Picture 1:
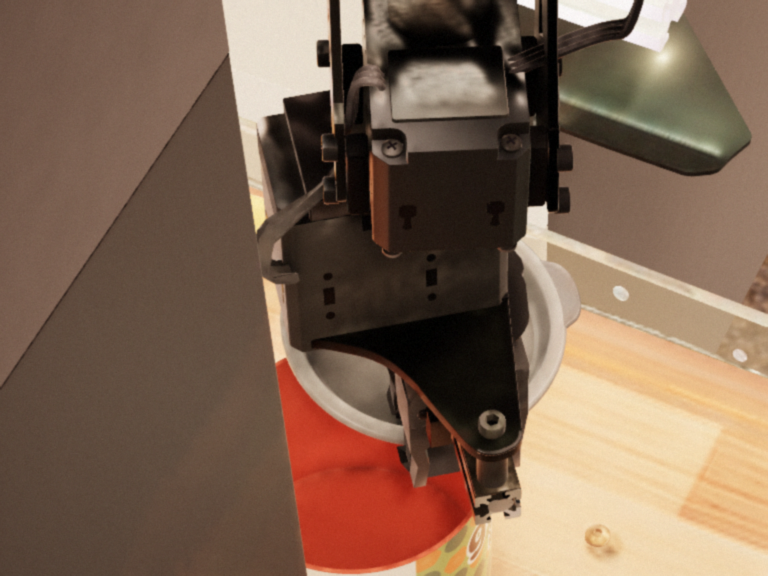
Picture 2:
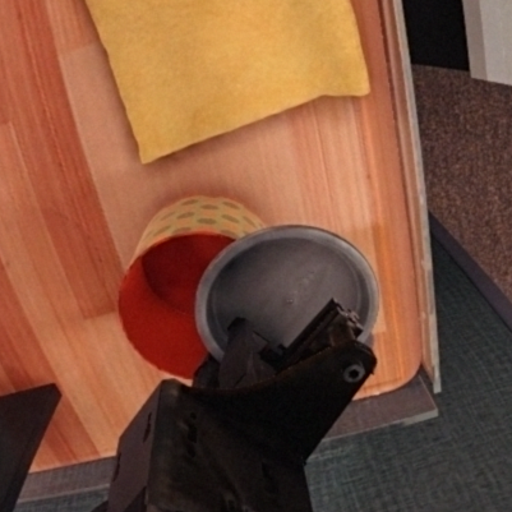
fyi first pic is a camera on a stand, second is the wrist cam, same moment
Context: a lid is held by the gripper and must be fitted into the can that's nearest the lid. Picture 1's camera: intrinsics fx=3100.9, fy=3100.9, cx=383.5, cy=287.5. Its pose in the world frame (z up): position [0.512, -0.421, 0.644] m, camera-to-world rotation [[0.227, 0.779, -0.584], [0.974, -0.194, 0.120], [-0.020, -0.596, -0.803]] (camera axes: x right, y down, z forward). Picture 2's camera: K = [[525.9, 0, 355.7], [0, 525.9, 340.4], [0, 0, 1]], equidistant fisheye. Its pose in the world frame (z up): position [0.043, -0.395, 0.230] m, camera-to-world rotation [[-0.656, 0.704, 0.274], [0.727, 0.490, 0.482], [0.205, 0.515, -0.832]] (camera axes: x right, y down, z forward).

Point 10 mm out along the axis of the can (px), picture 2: (199, 324)
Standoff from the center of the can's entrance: 6.4 mm
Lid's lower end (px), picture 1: (421, 335)
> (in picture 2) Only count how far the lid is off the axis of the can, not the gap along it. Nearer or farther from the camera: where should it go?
farther
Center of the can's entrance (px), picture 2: (200, 311)
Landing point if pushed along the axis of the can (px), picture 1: (422, 351)
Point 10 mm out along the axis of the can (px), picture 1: (352, 429)
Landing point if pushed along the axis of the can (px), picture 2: (285, 294)
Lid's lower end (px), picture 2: (286, 302)
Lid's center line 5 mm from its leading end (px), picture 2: (288, 310)
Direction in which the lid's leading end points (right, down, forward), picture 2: [-0.21, -0.59, 0.78]
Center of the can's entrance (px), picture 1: (353, 454)
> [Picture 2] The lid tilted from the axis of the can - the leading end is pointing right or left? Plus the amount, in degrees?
1 degree left
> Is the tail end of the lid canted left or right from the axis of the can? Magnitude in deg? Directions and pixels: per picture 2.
1 degree right
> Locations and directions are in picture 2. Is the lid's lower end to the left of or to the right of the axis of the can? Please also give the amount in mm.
32.2 mm right
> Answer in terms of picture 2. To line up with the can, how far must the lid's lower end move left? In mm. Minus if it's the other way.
+32.2
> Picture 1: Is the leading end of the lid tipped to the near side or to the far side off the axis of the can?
Far side
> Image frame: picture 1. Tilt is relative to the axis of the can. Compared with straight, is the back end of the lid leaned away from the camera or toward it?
Toward the camera
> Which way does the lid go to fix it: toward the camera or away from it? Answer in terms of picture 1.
Toward the camera, 28.1 mm.
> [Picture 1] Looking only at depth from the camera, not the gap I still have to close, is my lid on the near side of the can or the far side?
It's on the far side.
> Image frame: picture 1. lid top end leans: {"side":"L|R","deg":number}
{"side":"R","deg":4}
